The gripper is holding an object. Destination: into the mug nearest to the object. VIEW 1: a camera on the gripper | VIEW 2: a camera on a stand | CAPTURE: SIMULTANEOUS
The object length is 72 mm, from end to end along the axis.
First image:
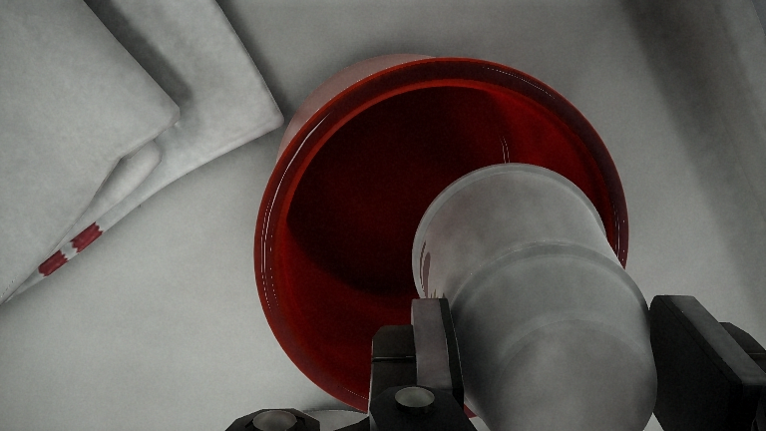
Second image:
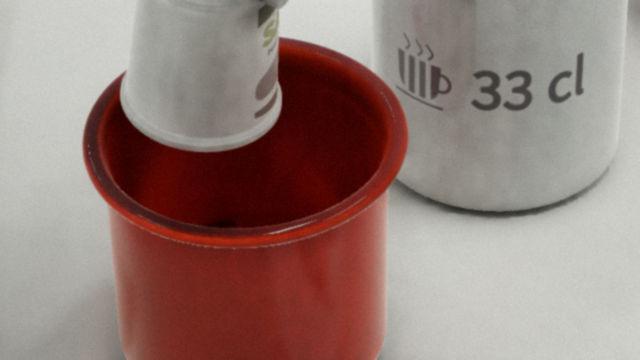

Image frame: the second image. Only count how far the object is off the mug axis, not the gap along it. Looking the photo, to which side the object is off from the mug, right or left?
Left

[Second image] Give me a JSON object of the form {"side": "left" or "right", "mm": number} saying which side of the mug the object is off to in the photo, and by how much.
{"side": "left", "mm": 12.1}

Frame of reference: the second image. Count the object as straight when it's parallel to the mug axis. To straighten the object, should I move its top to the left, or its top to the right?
Top to the left

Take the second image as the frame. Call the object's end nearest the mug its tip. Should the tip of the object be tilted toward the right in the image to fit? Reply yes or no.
yes

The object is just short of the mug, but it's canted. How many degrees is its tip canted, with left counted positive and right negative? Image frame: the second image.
+6°

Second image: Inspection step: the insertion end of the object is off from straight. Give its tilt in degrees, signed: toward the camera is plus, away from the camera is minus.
-3°

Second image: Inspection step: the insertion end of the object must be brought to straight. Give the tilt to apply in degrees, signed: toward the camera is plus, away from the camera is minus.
3°

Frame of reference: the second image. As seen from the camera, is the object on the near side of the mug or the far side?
far

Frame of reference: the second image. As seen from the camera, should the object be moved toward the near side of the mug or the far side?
near

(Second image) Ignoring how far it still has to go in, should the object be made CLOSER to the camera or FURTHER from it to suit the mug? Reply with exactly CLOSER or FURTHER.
CLOSER
